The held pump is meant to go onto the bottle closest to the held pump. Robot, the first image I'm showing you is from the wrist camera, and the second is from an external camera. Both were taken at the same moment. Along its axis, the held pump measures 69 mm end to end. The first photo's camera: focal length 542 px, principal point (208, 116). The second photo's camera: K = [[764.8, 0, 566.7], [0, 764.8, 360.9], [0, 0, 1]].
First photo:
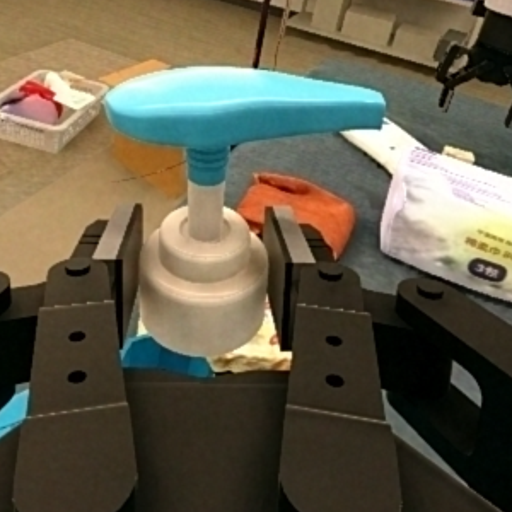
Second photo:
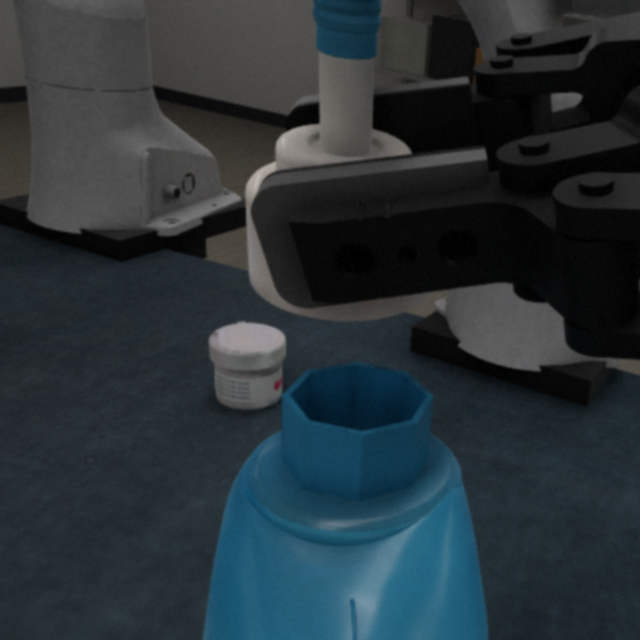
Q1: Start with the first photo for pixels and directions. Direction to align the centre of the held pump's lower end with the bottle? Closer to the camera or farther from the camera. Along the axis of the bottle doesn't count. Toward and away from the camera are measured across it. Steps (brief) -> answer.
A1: The first photo: bottom at (202, 305), bottle at (163, 369)
The second photo: bottom at (344, 275), bottle at (360, 395)
Let g be the gap along the axis, d the offset away from the first photo's camera, and s the offset to the right in the first photo
s ≈ 7.6 mm
In the first photo it looks 18.1 mm out along the axis: 0.62 g + 0.78 d - 0.03 s = 18.1
In the second photo it looks 24.0 mm out along the axis: 0.87 g + 0.07 d + 0.49 s = 24.0
Solving: g = 22.9 mm, d = 5.3 mm
Answer: closer
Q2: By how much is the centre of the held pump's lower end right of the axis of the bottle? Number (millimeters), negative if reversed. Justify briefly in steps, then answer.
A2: Bottom at (202, 305), bottle at (163, 369)
Gap along the axis ≈ 23.0 mm
Pushed straight on, it lands at (191, 360)
Its miss has a component of 25.4 px right
Scale that way ≈ 3.35 px/mm
Offset = 25.4 / 3.35 = 7.6 mm
Answer: 7.6
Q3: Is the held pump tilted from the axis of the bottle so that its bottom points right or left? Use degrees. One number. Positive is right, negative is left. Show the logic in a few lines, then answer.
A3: Bottom at (202, 305)
50 mm back along its center line: (207, 151)
If it were straight, that would be at (233, 154)
The difference has a component of 26.0 px left
At about 4.1 px/mm, that's 26.0 / 4.1 = 6.3 mm
Its top leans asin(6.3 / 50) = 7° that way, so its bottom points right
Answer: 7
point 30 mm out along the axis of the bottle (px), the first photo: (176, 294)
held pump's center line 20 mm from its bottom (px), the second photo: (345, 180)
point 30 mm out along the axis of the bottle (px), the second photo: (366, 257)
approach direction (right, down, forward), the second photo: [-0.16, 0.89, 0.43]
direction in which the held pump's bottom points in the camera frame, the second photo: [-0.17, 0.82, 0.54]
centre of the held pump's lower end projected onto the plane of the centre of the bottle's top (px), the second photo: (341, 375)
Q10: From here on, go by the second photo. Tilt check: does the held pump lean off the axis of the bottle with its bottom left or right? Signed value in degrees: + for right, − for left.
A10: 1
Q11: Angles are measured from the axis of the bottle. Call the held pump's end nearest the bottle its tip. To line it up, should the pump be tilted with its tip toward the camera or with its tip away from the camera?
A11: Tilt it 7° with its tip toward the camera.
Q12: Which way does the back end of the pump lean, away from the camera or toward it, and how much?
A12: Toward the camera, 7 degrees.
